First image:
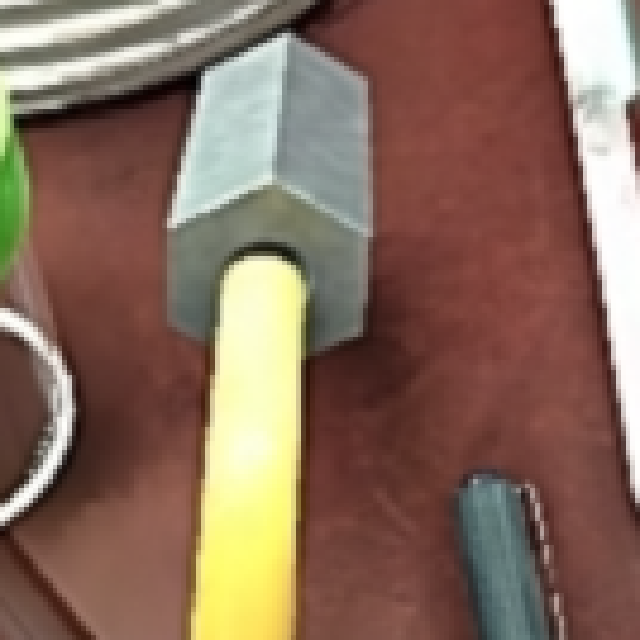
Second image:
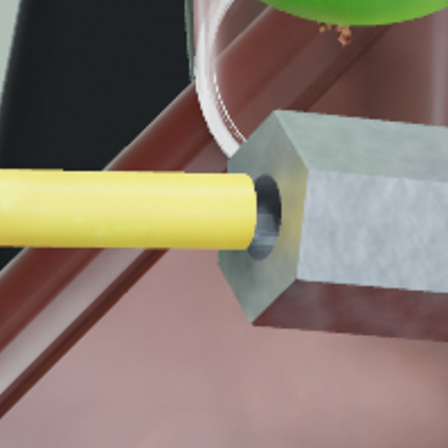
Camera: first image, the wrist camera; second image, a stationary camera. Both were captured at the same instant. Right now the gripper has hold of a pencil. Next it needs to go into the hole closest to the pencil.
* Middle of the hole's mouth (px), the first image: x=267, y=281
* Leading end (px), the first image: x=263, y=288
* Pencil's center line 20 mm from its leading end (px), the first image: x=256, y=398
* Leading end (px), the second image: x=244, y=211
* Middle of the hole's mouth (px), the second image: x=261, y=217
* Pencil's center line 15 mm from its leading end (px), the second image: x=129, y=209
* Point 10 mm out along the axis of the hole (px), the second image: x=189, y=210
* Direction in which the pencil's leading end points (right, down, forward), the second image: [0.95, 0.01, 0.31]
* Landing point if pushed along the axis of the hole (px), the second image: x=263, y=213
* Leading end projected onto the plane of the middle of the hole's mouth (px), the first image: x=264, y=277
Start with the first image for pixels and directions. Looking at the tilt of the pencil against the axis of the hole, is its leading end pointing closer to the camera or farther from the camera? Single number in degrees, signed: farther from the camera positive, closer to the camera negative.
-7.6
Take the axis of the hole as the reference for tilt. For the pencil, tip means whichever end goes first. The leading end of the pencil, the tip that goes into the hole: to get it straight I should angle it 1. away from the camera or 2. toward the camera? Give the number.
1
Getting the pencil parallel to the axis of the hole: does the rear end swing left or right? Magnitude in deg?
1.1° left
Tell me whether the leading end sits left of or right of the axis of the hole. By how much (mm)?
0.4 mm left
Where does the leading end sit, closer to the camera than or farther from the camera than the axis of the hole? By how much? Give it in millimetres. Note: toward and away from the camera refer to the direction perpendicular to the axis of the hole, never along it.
0.4 mm closer
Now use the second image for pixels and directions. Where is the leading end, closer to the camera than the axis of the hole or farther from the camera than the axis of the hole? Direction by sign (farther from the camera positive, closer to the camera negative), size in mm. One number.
-0.2
